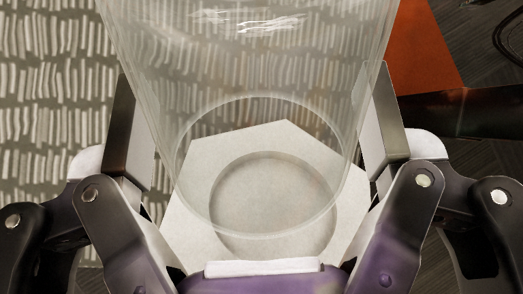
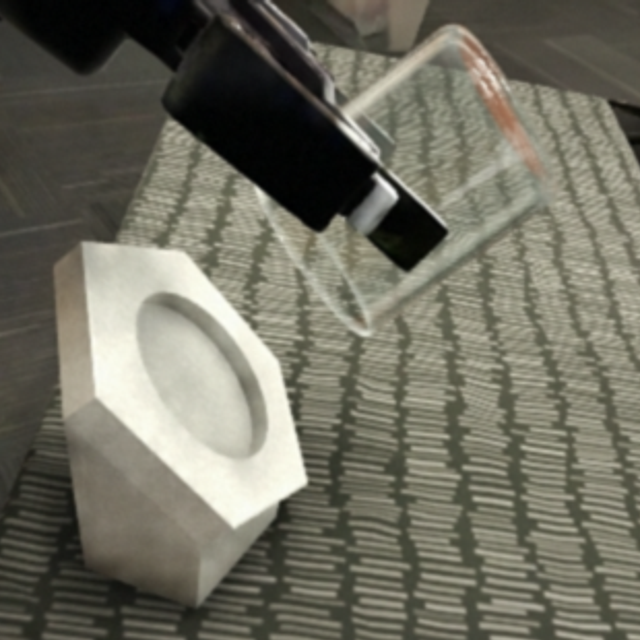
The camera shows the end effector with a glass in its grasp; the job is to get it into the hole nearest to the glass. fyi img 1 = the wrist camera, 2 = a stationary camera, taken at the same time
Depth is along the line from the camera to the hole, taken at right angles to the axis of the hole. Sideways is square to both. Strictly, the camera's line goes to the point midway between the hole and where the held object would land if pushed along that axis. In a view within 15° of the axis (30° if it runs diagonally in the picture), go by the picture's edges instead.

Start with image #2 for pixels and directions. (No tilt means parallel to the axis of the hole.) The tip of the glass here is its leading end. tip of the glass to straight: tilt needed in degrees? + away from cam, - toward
+7°
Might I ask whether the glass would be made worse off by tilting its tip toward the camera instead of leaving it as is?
Yes
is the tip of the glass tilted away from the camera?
no
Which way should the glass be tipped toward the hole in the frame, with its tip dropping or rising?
rising
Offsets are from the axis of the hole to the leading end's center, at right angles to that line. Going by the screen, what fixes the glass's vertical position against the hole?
Bring it lower
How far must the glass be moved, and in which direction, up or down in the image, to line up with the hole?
16.4 mm down
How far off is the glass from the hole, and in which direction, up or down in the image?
16.4 mm up
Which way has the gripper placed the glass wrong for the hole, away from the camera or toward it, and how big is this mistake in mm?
Away from the camera, 10.9 mm.
